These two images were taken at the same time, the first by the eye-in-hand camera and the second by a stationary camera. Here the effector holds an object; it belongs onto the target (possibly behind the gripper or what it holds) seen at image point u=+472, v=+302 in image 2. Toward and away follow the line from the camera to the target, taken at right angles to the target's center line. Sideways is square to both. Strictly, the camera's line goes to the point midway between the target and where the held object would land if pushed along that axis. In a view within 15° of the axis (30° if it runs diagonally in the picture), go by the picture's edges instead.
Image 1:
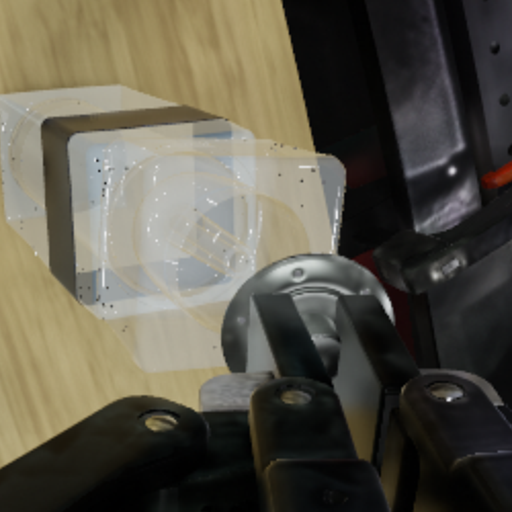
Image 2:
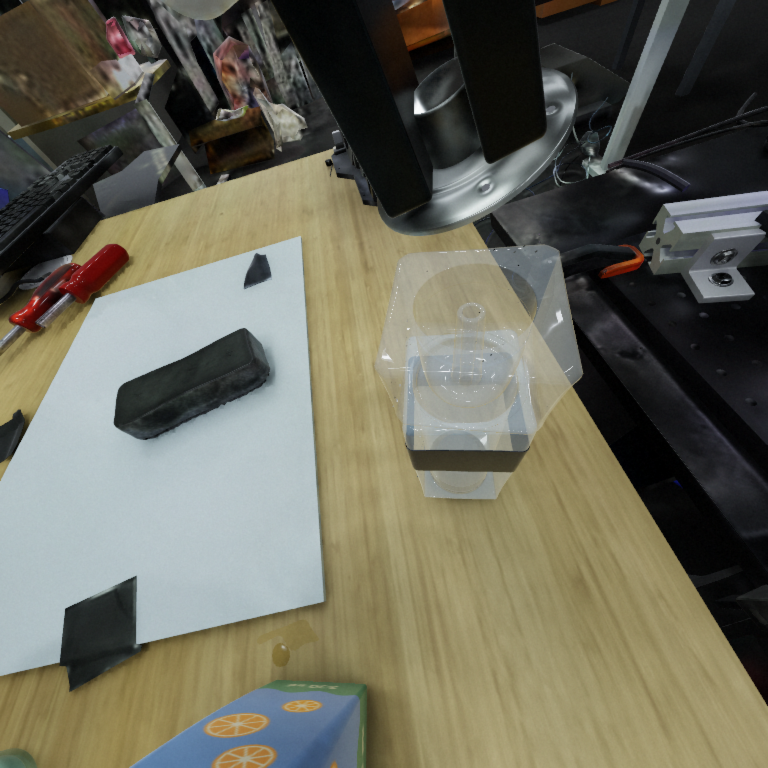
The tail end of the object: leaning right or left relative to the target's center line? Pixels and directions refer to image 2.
left
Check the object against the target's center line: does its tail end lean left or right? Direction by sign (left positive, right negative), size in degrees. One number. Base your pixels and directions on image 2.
+18
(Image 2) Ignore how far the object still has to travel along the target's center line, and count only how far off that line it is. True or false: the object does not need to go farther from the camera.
False
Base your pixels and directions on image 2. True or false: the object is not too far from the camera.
True
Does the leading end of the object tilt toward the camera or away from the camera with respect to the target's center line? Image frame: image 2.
away
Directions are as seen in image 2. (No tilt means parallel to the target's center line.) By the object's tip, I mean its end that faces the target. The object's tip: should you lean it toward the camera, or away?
toward
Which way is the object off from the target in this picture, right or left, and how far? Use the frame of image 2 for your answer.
Left, 4 mm
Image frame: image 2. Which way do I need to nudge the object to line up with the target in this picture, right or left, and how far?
Right, 4 mm
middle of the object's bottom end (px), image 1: (308, 332)
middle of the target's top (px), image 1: (246, 266)
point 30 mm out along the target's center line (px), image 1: (315, 309)
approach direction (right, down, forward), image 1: [-0.33, -0.18, 0.93]
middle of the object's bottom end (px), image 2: (461, 156)
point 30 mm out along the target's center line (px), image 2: (482, 175)
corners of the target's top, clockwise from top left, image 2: (398, 251), (559, 240), (587, 380), (371, 372)
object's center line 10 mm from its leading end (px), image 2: (439, 85)
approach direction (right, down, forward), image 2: [0.19, 0.51, 0.84]
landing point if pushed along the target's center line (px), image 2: (457, 309)
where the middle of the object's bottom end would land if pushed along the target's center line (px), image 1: (229, 279)
